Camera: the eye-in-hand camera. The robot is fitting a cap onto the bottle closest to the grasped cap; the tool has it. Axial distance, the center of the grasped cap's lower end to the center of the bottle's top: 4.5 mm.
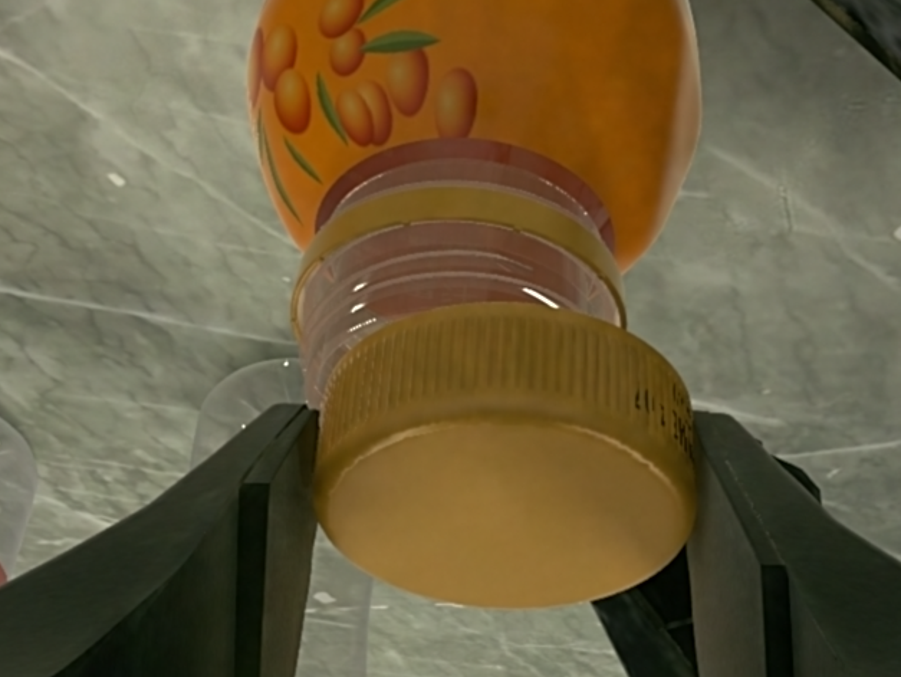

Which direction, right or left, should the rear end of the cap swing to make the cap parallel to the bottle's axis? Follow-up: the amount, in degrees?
0 degrees
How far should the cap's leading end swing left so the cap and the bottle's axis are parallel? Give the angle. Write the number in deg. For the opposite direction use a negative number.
0
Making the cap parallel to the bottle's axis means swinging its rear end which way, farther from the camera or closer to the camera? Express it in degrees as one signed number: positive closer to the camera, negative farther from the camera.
-1
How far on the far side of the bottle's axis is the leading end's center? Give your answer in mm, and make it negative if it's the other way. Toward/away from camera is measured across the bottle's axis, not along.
-4.1
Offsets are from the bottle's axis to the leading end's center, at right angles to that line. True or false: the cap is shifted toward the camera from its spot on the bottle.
True
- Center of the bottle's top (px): (453, 401)
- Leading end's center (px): (507, 418)
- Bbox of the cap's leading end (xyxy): [323, 300, 692, 514]
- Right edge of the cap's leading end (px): (690, 428)
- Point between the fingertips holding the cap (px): (507, 401)
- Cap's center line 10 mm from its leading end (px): (504, 498)
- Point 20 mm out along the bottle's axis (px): (441, 564)
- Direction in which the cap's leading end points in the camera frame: [0.04, -0.69, 0.72]
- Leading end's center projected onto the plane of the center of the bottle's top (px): (508, 383)
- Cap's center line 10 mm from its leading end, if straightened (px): (504, 499)
